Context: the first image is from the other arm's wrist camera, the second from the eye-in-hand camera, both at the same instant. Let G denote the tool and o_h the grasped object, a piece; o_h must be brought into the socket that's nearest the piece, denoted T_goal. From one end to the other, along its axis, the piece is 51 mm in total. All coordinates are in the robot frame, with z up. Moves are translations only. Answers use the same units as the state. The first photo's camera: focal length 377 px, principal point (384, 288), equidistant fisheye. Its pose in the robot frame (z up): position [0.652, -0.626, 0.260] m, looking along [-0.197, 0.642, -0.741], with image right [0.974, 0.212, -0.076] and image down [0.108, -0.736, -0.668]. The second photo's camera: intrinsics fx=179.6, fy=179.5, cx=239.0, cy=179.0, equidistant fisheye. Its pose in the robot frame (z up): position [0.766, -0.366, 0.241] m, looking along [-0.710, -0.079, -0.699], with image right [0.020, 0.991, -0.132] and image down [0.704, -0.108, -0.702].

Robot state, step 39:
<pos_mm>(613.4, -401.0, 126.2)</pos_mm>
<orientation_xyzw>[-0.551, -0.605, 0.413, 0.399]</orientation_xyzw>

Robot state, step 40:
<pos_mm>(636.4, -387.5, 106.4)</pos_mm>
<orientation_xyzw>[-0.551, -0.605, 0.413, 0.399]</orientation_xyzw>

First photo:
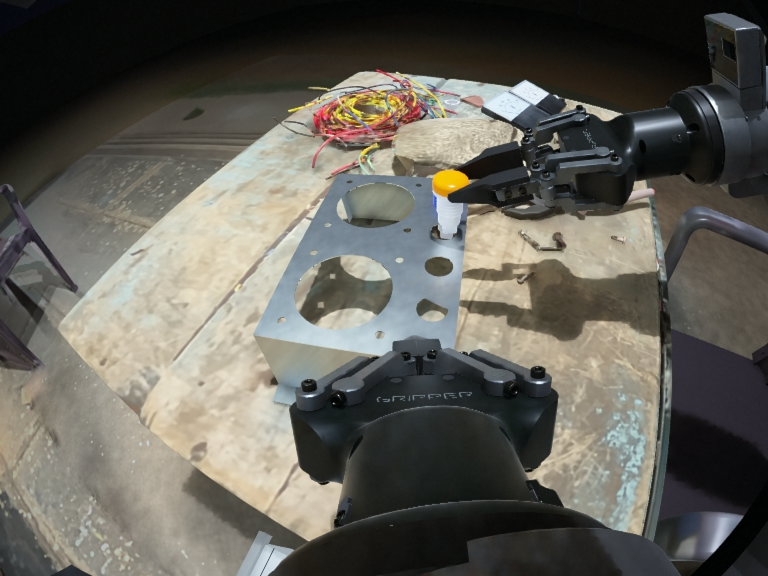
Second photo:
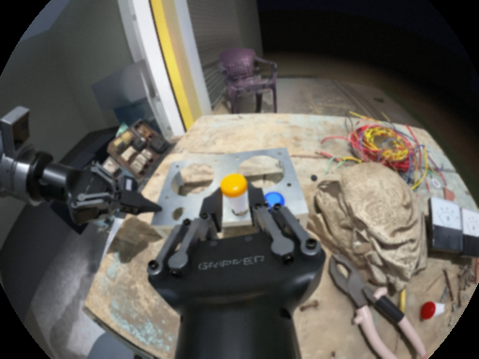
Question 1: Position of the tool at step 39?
(613.4, -401.0, 126.2)
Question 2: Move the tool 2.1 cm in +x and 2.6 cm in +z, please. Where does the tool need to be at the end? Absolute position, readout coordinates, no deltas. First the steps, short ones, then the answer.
Now at (636.4, -387.5, 106.4)
Move by (21.0, 0.0, 26.0)
x: 636.4 + 21.0 = 657.4
y: -387.5 + 0.0 = -387.5
z: 106.4 + 26.0 = 132.4
Answer: (657.4, -387.5, 132.4)
